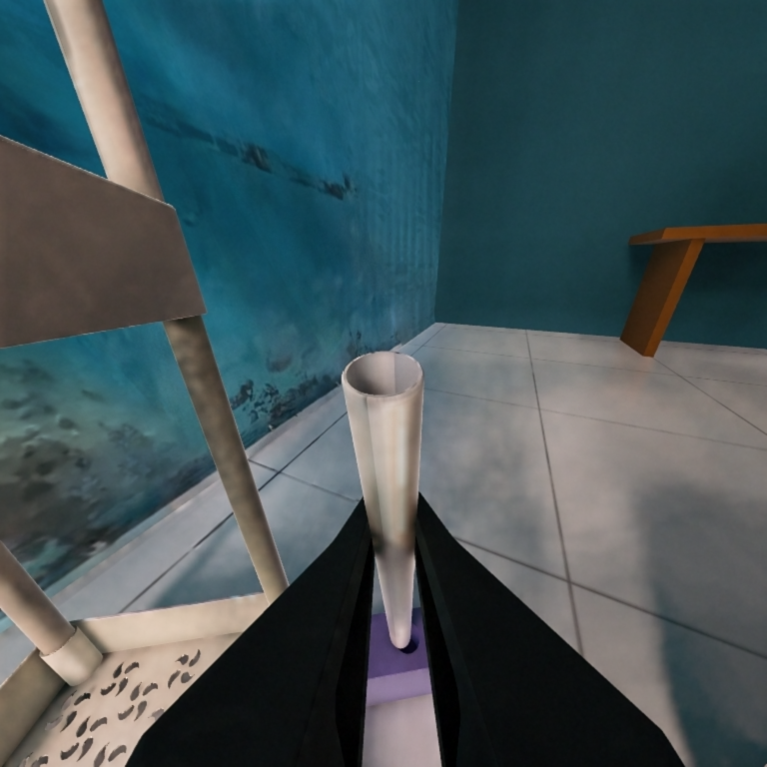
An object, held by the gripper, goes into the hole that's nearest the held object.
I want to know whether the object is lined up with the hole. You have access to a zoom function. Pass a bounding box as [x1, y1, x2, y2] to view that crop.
[350, 590, 460, 700]
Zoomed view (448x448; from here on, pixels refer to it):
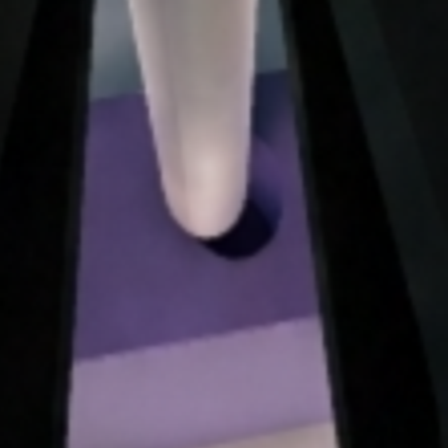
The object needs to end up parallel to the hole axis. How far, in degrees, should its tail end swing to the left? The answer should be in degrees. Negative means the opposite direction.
-1
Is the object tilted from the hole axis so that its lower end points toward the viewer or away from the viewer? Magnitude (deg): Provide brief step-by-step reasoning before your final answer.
Lower end at (204, 178)
50 mm back along its center line: (200, 115)
If it were straight, that would be at (211, 24)
The difference has a component of 87.0 px toward the viewer
At about 7.21 px/mm, that's 87.0 / 7.21 = 12.1 mm
Its tail end leans asin(12.1 / 50) = 14° that way, so its lower end points away from the viewer
Answer: away, 14 degrees
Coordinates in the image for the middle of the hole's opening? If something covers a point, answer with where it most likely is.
(231, 189)
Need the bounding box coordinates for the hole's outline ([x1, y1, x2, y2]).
[179, 124, 283, 259]
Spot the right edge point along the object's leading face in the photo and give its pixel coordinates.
(246, 186)
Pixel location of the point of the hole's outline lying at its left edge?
(179, 179)
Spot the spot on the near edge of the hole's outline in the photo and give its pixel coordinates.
(228, 259)
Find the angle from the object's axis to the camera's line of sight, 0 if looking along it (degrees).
8 degrees
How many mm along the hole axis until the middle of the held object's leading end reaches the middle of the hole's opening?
5.4 mm
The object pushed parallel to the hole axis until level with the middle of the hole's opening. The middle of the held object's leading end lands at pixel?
(204, 193)
